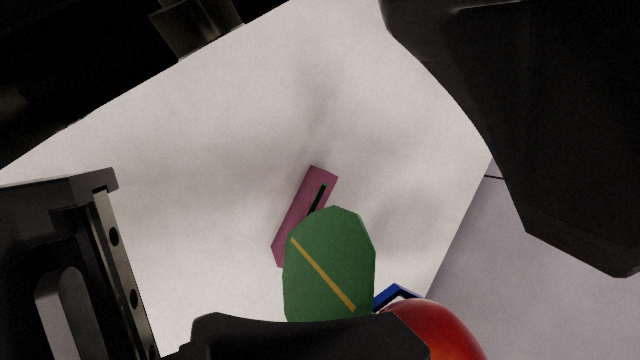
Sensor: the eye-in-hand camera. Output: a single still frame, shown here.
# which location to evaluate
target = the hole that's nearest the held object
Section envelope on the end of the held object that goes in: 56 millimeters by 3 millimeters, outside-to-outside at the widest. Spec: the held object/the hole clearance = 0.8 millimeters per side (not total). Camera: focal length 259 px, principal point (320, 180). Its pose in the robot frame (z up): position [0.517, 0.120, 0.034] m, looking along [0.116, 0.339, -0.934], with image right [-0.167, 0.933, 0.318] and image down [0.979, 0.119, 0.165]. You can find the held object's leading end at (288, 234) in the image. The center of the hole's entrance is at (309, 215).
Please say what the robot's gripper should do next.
Tilt the held object's tail end 5° to the left, pivoting on its leading end. Move the held object 18 mm to the right and 14 mm toward the top of the picture. Then push it straight in.

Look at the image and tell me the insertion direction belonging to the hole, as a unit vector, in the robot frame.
[0.00, 0.00, -1.00]

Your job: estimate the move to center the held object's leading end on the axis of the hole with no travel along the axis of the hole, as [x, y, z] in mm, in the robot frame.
[-17.3, 15.3, 0.0]

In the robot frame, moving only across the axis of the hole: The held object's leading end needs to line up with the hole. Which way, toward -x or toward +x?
-x

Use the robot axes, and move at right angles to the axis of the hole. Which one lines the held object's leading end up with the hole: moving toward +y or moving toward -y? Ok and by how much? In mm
+y, 15 mm

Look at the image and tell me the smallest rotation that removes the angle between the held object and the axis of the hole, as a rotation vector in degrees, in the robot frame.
[4, 3, 0]

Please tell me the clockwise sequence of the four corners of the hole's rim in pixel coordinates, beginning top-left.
(321, 184), (326, 186), (296, 246), (292, 245)

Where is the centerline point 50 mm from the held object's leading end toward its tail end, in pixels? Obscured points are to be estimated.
(310, 258)

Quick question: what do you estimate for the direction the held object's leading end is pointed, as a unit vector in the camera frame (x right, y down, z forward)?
[-0.39, -0.13, 0.91]

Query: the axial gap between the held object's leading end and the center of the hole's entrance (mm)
0 mm

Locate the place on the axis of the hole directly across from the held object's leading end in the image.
(309, 215)

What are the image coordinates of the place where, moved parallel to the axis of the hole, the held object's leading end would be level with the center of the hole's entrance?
(288, 234)

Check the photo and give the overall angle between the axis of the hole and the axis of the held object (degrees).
5°
